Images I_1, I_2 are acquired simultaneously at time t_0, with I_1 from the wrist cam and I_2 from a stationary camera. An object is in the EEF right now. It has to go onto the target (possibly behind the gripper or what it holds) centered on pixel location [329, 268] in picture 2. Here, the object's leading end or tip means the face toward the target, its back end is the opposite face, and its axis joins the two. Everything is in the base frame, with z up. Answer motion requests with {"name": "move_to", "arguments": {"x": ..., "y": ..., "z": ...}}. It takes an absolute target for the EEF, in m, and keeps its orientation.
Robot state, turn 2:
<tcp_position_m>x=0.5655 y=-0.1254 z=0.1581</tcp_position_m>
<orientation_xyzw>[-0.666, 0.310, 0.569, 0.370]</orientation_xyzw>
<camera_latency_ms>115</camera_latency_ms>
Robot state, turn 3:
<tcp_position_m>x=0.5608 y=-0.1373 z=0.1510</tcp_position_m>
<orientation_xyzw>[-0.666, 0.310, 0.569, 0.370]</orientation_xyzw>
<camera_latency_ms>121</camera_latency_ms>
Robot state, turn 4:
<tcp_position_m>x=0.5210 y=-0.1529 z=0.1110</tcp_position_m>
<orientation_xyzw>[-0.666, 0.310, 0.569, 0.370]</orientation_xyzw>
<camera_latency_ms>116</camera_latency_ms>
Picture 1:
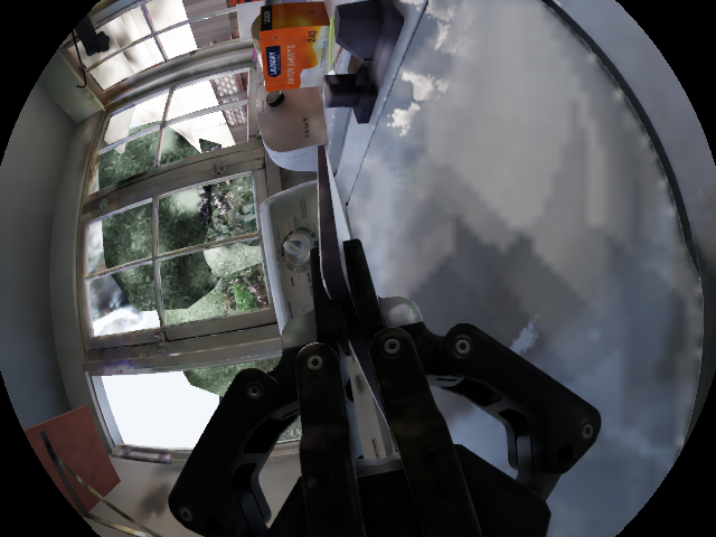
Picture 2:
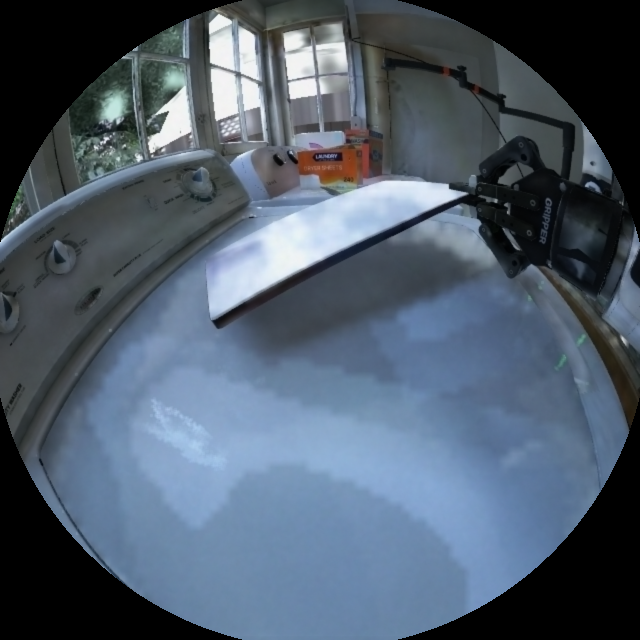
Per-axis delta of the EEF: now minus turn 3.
x=-0.0398 y=-0.0156 z=-0.0400
